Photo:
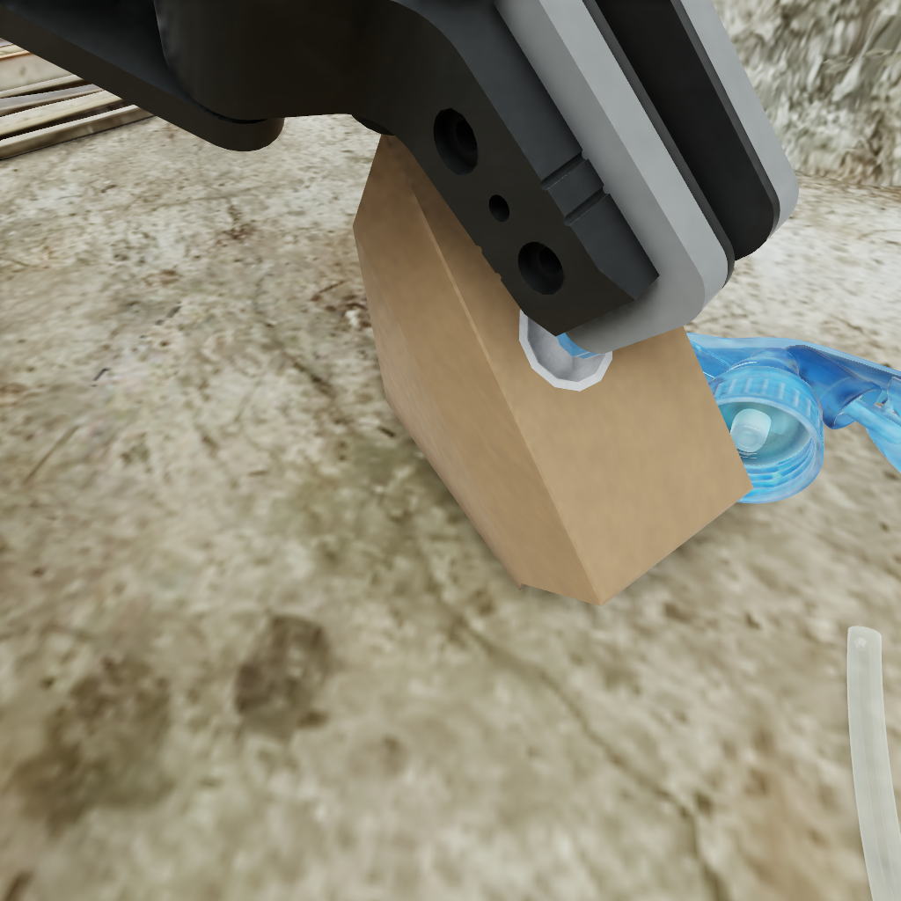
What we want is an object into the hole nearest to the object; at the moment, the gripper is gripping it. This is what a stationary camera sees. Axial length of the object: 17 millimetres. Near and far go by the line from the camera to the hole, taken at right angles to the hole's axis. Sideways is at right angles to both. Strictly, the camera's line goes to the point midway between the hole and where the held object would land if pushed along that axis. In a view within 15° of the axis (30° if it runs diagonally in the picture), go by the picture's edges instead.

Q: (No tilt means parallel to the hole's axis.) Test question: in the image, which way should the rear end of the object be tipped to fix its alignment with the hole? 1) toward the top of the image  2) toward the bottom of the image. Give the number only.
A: 1
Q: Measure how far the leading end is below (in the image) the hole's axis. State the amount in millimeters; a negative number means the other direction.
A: -0.3
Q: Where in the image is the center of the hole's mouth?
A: (567, 335)
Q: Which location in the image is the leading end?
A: (578, 327)
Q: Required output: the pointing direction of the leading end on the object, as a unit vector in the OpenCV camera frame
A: [-0.40, 0.05, 0.91]
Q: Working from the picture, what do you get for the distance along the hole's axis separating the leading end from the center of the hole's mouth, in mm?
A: 3.3 mm
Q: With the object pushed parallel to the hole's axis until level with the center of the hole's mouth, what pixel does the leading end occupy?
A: (567, 334)
